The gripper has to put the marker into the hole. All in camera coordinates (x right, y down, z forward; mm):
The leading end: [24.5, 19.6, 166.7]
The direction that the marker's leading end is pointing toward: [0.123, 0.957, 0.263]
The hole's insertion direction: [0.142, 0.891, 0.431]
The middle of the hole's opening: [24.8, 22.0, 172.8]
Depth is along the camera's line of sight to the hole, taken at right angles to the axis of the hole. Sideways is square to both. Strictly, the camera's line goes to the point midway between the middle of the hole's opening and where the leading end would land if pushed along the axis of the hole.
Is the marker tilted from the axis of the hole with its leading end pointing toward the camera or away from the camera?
Toward

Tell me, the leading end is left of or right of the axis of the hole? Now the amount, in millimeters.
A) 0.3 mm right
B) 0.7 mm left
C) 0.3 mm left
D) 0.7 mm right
D

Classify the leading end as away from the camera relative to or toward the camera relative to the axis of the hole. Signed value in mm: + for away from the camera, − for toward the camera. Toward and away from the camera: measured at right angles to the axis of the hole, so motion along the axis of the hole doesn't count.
-4.4
